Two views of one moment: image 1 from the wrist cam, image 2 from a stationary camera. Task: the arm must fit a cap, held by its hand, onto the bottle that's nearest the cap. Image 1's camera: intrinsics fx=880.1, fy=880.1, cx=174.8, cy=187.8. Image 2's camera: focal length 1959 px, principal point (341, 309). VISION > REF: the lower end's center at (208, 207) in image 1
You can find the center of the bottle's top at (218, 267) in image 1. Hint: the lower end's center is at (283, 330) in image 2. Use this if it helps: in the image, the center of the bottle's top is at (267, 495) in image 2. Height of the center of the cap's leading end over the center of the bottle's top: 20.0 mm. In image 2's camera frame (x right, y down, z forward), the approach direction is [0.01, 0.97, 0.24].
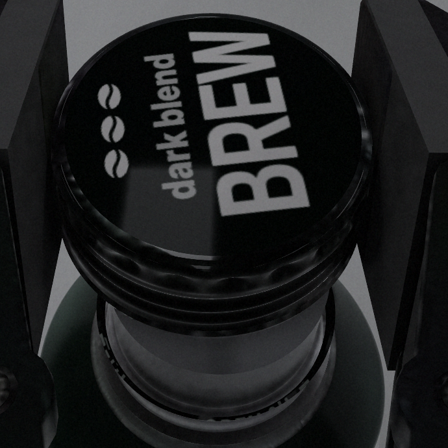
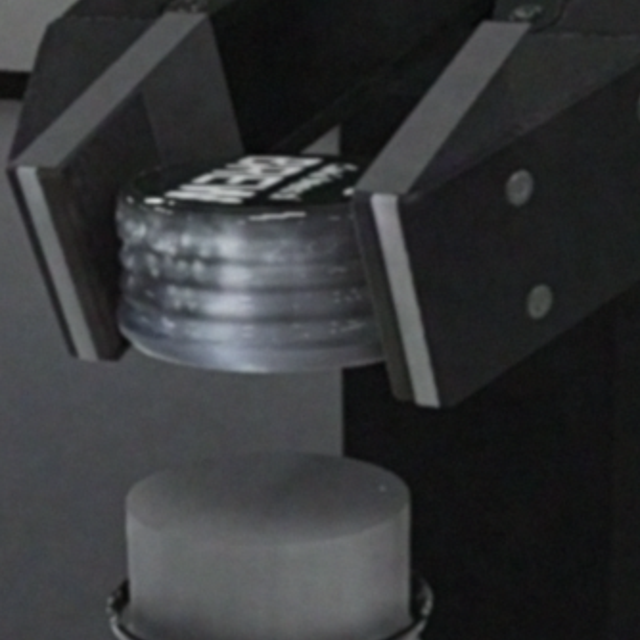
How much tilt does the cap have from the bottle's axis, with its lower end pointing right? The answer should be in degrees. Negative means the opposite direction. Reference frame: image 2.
0

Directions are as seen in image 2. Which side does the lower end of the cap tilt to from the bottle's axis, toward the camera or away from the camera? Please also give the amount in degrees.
1° away

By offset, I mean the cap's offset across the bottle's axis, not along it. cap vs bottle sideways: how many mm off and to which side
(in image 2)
2.3 mm, right

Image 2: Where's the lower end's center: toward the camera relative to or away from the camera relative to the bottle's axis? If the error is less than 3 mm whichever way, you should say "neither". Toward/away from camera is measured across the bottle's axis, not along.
neither
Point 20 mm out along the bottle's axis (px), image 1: (222, 197)
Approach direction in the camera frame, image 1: [0.02, 0.54, 0.84]
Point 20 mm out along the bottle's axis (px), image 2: (264, 332)
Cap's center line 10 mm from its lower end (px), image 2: (281, 246)
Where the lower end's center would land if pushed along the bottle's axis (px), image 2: (286, 493)
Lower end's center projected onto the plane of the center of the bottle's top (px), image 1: (206, 277)

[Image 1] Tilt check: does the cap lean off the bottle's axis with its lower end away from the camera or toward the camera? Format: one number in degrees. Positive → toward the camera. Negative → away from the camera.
1
